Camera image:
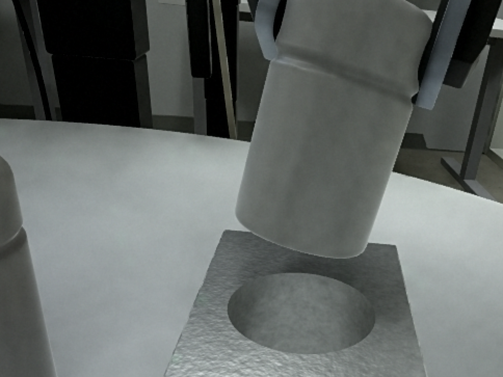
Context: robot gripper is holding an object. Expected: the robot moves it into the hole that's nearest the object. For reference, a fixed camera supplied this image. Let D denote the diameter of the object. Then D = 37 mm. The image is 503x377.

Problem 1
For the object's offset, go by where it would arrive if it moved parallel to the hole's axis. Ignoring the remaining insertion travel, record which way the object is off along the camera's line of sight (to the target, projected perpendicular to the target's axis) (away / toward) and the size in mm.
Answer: Away, 16.2 mm

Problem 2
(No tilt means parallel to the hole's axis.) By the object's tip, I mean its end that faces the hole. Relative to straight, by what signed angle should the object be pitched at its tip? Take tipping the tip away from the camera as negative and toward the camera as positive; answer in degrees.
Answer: -11°

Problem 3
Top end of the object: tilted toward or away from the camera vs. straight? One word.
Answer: away

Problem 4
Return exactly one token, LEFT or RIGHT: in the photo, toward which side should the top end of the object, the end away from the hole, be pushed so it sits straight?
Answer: LEFT

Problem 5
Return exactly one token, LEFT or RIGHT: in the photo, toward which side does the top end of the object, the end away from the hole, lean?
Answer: RIGHT

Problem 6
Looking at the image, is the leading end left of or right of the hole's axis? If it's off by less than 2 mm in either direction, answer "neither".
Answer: Left

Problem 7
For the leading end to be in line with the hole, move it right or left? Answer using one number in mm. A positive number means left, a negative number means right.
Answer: -2.4

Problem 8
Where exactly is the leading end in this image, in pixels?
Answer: (298,235)

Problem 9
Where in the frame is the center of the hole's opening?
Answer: (302,308)

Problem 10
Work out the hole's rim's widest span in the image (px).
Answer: 149 px

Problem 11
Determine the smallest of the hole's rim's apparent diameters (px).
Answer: 80 px

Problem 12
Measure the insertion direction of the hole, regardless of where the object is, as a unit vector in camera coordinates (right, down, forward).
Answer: [-0.10, 0.85, 0.52]

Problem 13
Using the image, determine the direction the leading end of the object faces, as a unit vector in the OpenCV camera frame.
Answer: [-0.29, 0.90, 0.33]

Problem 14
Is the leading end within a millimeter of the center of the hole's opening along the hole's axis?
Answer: No

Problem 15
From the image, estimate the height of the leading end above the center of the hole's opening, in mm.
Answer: 13.3 mm

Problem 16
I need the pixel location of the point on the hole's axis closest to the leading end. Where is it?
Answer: (306,264)

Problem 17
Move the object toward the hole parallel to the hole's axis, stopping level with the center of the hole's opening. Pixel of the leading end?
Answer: (295,277)

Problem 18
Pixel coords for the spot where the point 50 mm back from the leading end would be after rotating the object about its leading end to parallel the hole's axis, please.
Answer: (314,33)

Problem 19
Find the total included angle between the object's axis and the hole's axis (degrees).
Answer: 16 deg
